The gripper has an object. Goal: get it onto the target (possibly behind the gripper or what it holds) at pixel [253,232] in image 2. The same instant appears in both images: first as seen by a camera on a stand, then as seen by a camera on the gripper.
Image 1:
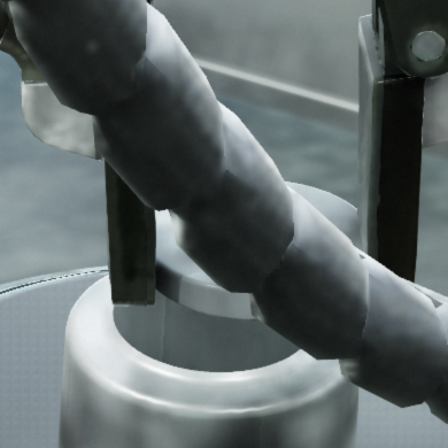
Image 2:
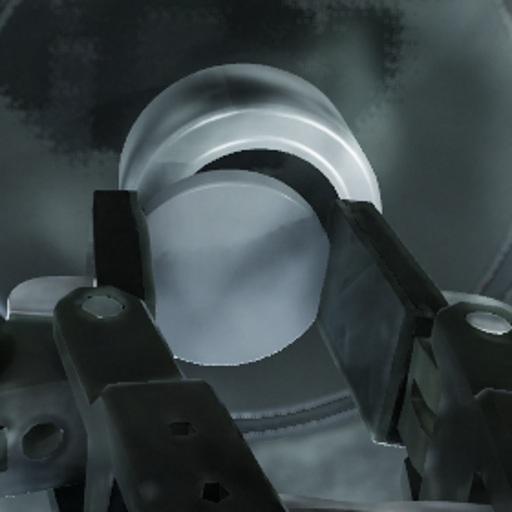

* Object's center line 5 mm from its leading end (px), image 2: (226, 276)
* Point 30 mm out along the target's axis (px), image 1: (224, 144)
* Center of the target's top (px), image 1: (214, 316)
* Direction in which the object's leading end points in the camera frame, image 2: [0.02, -0.42, 0.91]
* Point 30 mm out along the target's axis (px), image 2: (281, 319)
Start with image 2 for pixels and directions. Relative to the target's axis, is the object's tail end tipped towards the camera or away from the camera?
Away
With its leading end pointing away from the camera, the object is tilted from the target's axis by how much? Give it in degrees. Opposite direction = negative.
-3
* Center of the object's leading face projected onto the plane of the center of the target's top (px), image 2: (216, 241)
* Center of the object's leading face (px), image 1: (257, 265)
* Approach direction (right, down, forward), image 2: [0.06, -0.38, 0.92]
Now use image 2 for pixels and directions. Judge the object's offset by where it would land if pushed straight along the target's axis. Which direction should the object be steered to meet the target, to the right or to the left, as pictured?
It should be steered to the right.
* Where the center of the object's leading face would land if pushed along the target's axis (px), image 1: (254, 309)
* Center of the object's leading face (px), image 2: (221, 261)
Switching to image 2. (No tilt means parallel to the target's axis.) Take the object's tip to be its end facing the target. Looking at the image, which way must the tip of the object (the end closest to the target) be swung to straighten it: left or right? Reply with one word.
right
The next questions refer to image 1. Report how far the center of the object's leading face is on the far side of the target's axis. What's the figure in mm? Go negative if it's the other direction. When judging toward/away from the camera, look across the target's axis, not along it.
2.8
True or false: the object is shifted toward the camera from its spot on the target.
False
